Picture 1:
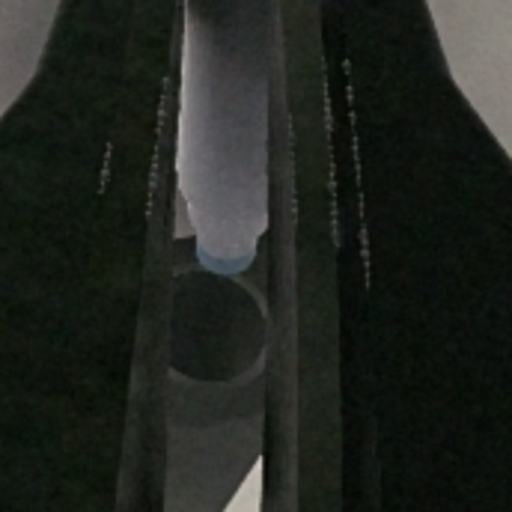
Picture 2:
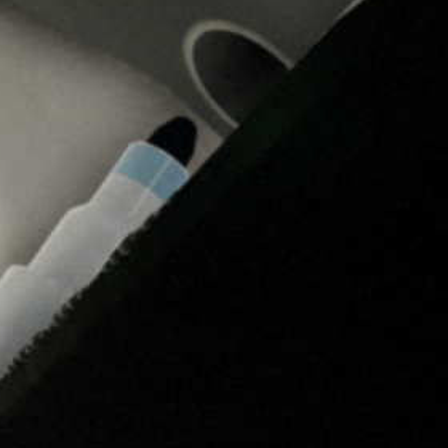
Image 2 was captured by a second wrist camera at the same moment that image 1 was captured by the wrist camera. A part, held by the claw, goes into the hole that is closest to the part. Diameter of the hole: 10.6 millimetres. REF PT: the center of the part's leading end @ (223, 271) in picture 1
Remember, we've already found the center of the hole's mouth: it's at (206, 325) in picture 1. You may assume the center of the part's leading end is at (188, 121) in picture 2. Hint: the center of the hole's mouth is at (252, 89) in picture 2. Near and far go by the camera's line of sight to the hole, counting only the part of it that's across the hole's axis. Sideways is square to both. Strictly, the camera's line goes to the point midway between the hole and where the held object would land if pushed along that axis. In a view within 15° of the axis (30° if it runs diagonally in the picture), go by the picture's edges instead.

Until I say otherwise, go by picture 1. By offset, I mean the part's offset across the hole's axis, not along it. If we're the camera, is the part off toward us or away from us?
away from us
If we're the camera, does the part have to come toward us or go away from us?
toward us
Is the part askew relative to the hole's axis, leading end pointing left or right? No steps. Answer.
right
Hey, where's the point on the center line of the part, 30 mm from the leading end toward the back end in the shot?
(243, 78)
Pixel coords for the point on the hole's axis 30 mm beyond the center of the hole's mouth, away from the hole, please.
(294, 157)
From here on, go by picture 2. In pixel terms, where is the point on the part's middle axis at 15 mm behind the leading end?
(74, 289)
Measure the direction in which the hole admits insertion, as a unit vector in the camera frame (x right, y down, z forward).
[0.68, -0.68, 0.28]
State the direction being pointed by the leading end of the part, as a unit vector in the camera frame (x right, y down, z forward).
[0.56, -0.80, 0.21]
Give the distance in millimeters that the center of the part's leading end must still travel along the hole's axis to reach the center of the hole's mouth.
3.6 mm
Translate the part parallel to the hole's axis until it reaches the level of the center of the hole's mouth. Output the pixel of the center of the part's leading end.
(219, 89)
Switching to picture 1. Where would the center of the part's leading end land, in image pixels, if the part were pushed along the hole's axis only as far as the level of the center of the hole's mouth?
(213, 289)
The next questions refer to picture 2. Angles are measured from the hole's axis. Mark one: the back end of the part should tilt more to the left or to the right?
left
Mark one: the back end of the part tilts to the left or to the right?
right
